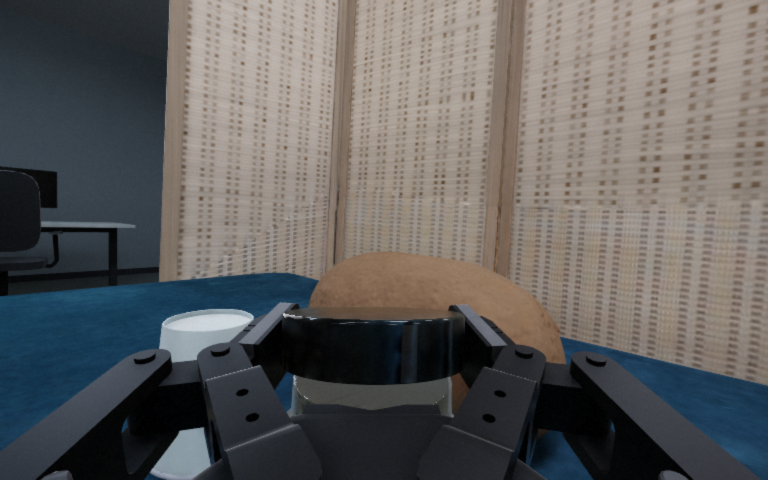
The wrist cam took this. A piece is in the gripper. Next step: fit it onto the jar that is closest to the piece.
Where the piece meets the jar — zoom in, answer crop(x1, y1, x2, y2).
crop(220, 150, 550, 480)
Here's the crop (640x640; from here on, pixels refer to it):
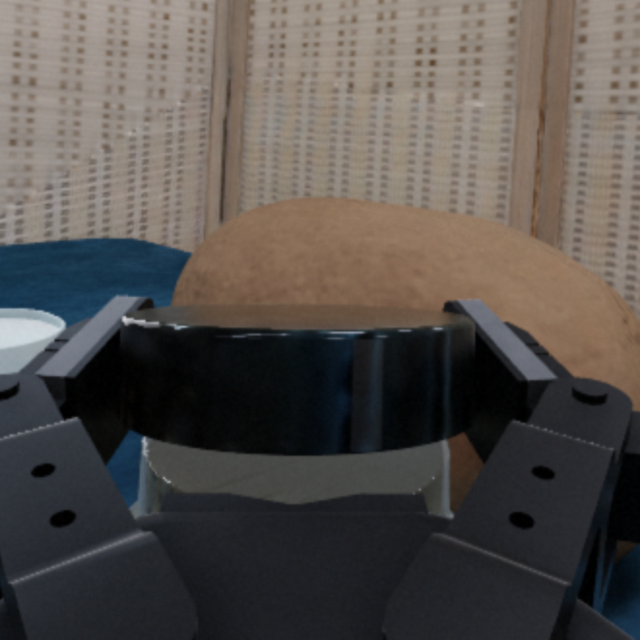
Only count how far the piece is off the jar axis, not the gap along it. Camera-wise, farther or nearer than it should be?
Nearer
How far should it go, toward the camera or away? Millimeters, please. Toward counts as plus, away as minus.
-3.3 mm
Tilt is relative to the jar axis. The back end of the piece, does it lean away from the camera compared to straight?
Yes
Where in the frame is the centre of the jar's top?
(297, 432)
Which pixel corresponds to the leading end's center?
(297, 408)
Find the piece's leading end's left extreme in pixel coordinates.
(122, 406)
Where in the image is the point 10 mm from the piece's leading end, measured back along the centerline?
(298, 353)
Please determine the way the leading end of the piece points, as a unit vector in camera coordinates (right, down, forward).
[-0.01, 0.99, -0.12]
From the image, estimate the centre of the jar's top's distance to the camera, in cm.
14.3 cm
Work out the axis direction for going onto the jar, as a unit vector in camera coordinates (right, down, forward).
[-0.04, 1.00, 0.05]
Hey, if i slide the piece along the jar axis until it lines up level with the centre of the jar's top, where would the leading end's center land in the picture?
(296, 440)
